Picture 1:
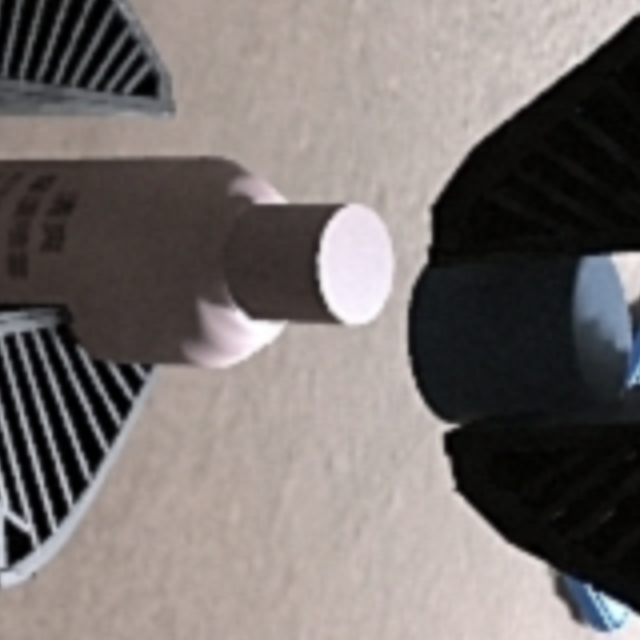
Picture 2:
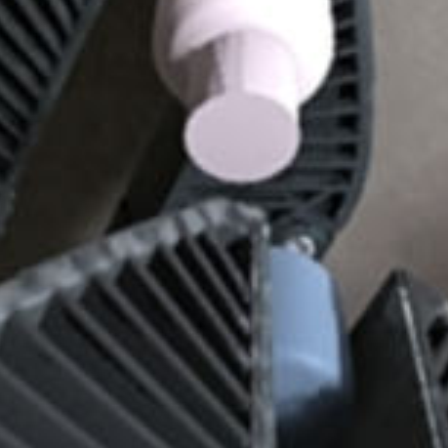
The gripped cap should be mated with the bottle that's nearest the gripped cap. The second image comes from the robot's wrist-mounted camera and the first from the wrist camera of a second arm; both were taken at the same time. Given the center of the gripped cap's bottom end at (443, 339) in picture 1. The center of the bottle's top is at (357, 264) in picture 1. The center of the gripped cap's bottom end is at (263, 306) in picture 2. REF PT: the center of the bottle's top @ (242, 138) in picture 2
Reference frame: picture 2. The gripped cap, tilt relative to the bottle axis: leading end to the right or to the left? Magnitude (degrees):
left, 0.3 degrees
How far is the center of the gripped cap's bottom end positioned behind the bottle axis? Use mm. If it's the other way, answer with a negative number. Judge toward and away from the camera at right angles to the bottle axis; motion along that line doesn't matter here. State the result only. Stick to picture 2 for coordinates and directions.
9.0
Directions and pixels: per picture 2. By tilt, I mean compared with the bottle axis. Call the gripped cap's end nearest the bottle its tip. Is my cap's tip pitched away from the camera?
Yes.
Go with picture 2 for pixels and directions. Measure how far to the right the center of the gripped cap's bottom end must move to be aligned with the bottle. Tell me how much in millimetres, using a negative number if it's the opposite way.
-2.1
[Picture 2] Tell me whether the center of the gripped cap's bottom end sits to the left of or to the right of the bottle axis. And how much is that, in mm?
right, 2.1 mm
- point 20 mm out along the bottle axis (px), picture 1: (538, 267)
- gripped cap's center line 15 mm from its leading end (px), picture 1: (602, 329)
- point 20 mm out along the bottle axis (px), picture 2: (240, 285)
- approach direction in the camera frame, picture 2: [-0.05, -0.64, 0.76]
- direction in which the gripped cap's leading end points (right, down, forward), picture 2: [-0.06, -0.51, 0.86]
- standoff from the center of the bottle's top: 14.4 mm
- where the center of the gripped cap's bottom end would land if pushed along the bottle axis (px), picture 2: (262, 205)
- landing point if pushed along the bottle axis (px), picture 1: (312, 335)
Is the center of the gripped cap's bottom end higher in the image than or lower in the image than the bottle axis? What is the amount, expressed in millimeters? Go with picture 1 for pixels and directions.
lower, 6.7 mm
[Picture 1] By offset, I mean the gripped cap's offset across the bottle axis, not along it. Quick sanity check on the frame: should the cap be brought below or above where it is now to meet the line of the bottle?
Above
